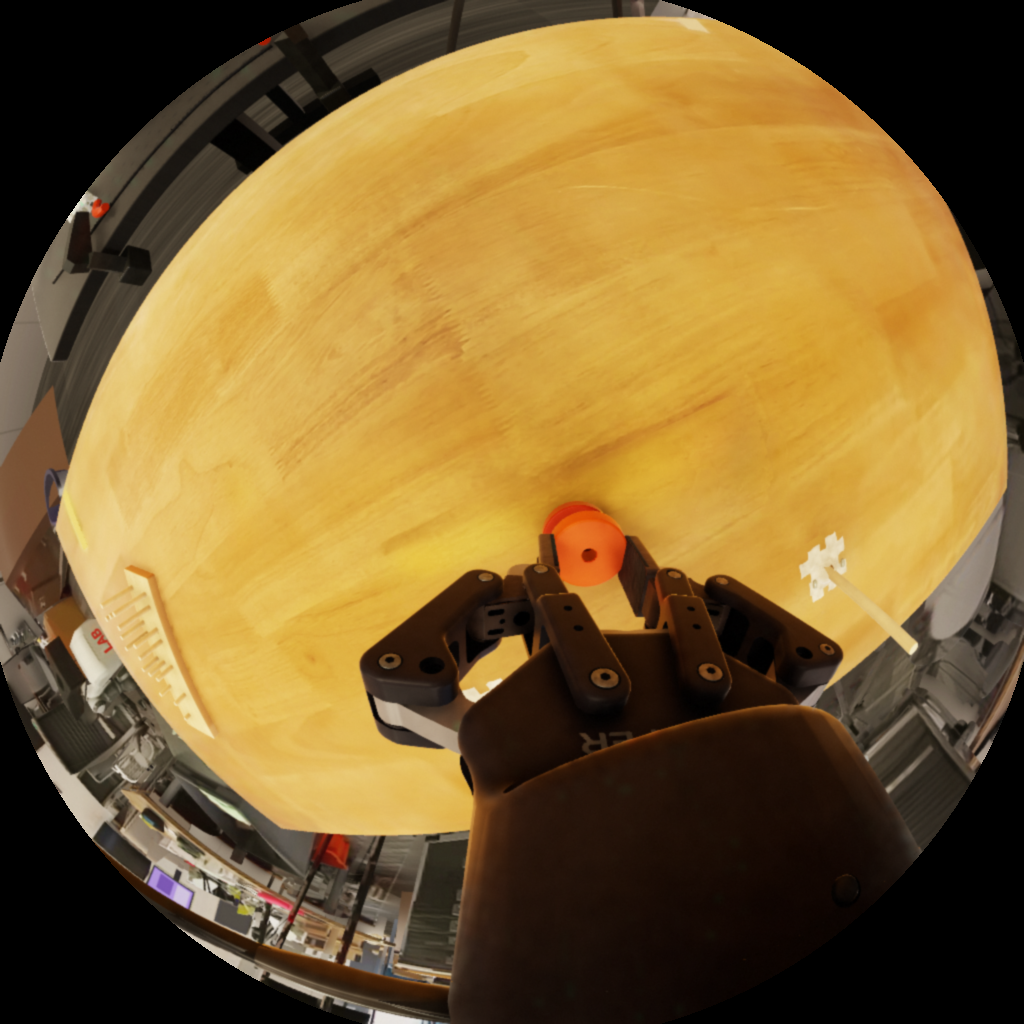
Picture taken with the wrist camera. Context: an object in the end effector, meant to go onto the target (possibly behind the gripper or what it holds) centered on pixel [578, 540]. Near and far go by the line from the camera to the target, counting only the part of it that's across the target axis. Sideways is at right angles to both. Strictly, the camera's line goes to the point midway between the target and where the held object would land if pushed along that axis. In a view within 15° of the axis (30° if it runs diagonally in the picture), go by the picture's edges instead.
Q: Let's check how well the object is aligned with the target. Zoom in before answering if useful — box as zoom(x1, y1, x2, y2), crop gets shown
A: zoom(490, 410, 660, 580)
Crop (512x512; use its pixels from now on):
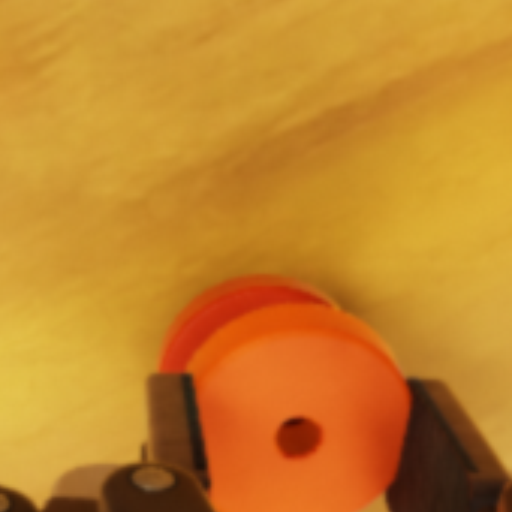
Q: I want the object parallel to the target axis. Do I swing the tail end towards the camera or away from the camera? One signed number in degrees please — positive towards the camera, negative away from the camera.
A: 8
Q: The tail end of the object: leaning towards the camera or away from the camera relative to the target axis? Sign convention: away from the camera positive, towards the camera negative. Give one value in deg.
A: 8
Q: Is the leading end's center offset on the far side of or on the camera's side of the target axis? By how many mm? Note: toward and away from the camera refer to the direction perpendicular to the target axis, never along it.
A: 1 mm to the camera's side
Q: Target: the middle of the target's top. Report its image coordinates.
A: [265, 392]
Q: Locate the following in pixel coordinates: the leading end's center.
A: [290, 405]
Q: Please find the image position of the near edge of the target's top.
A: [227, 294]
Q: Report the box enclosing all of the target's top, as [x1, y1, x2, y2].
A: [157, 287, 372, 491]
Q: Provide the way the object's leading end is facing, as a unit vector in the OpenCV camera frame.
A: [0.05, -0.42, 0.91]
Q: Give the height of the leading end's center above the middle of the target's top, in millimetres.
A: 10
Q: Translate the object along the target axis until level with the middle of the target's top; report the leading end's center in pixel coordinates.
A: [281, 383]
